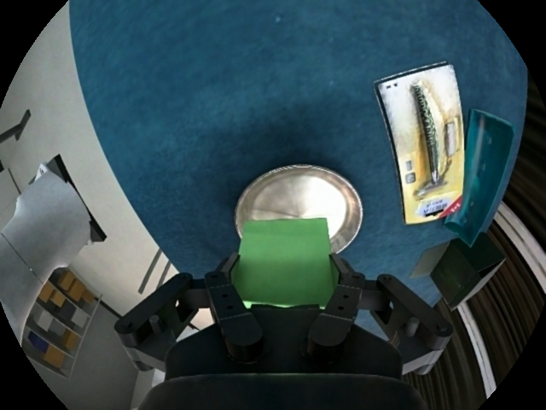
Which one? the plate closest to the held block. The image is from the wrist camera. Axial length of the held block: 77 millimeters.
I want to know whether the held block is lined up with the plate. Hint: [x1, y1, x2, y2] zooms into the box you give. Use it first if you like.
[190, 60, 490, 360]
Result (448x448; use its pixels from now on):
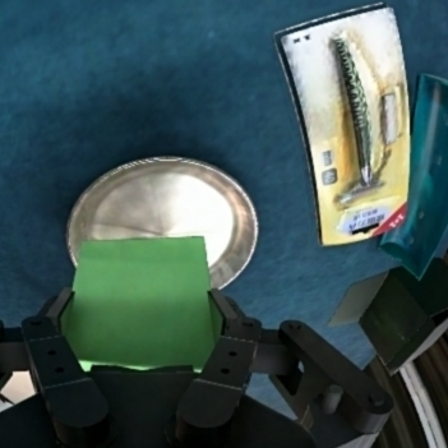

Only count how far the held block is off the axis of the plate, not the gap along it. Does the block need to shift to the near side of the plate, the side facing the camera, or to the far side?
far

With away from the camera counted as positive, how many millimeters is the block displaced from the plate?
-4.2 mm

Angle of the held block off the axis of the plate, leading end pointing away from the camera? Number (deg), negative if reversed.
-3

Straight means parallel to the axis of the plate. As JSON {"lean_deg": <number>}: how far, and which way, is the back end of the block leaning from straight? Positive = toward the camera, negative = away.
{"lean_deg": -3}

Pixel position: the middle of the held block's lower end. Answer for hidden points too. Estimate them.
(143, 271)

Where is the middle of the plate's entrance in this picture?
(163, 247)

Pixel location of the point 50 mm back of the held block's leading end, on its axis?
(145, 342)

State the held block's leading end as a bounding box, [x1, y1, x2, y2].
[80, 234, 204, 299]

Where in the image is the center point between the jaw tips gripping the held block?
(141, 306)

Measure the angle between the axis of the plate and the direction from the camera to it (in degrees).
42°

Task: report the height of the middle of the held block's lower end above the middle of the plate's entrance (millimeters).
26.8 mm

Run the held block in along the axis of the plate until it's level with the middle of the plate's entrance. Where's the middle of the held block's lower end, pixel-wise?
(142, 244)
